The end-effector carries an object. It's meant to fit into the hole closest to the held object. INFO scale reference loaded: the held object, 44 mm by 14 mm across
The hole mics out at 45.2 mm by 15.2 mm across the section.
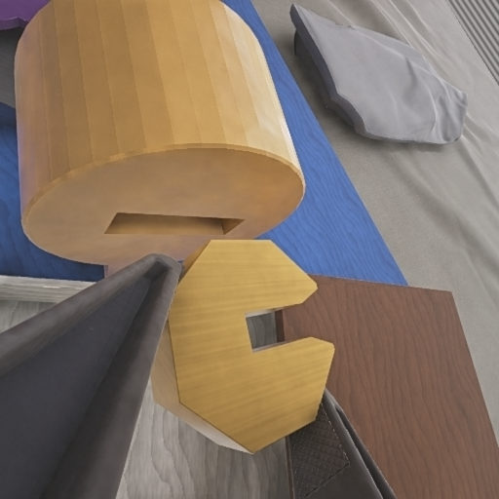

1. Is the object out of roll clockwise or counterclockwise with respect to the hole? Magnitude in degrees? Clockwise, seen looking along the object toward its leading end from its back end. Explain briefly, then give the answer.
Across its leading end, its midline runs from [191, 249] to [259, 248]
Matched to the hole, that would run from [192, 248] to [259, 248]
So it's rolled about 2° counterclockwise
Answer: Counterclockwise, 2 degrees
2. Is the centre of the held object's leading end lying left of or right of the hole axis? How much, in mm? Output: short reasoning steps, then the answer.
Leading end at [228, 248], hole at [181, 225]
Gap along the axis ≈ 17.4 mm
Pushed straight in, it lands at [214, 190]
Its miss has a component of 39.9 px right
Scale that way ≈ 3.28 px/mm
Offset = 39.9 / 3.28 = 12.2 mm
Answer: Right, 12.2 mm
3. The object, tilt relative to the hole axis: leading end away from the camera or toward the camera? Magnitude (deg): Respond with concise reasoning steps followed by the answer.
If it were straight, the object would be seen about 74° from end-on
It's seen about 74° from end-on
Its back end leans 74 - 74 = 0°
Answer: 0 degrees
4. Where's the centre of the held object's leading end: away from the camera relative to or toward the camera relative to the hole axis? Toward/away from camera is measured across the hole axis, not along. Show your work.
Leading end at [228, 248], hole at [181, 225]
Gap along the axis ≈ 17.4 mm
Pushed straight in, it lands at [214, 190]
Its miss has a component of 28.6 px toward the camera
Scale that way ≈ 1.36 px/mm
Offset = 28.6 / 1.36 = 21.0 mm
Answer: Toward
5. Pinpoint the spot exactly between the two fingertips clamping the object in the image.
[239, 341]
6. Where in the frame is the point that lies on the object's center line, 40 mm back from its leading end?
[263, 413]
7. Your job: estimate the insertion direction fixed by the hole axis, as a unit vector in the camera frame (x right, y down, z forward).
[-0.24, -0.94, 0.26]
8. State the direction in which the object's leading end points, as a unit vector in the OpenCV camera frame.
[-0.22, -0.94, 0.26]
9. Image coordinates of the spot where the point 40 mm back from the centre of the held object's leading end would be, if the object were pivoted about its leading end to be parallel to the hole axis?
[266, 412]
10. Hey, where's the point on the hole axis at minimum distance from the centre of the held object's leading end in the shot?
[190, 275]
